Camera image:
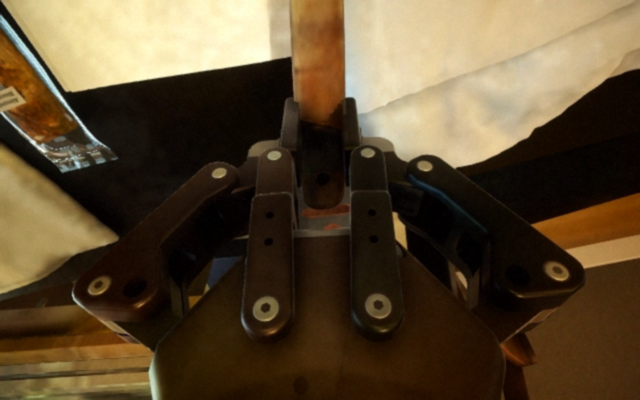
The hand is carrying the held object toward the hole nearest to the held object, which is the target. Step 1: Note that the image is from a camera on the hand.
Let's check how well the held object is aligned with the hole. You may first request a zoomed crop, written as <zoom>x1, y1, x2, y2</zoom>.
<zoom>230, 60, 430, 260</zoom>
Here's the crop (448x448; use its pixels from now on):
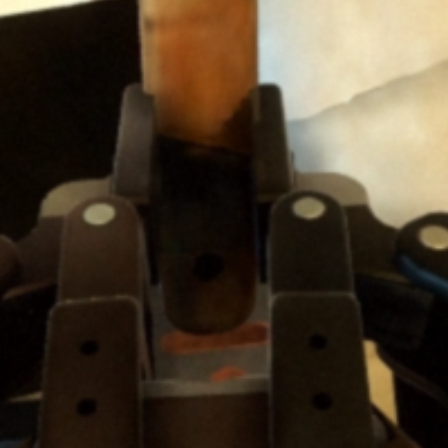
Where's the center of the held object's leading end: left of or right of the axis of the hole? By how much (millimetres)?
left, 2.6 mm
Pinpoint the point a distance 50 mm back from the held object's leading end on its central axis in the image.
(201, 141)
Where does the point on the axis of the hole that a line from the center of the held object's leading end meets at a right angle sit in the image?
(220, 332)
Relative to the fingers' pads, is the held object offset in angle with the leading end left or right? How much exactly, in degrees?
left, 0.6 degrees
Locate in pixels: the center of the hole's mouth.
(220, 336)
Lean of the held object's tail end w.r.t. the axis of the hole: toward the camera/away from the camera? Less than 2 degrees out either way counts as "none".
none
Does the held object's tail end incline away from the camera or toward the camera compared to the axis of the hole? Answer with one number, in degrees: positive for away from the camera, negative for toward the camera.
1.3
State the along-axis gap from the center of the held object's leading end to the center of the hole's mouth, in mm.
1.4 mm
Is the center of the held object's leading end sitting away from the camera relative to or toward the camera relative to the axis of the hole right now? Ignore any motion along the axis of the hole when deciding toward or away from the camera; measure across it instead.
away
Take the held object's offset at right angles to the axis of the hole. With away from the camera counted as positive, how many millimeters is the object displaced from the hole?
2.2 mm
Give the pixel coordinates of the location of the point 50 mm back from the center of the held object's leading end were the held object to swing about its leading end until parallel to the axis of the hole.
(201, 143)
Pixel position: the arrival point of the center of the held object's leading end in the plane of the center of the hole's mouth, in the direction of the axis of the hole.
(210, 330)
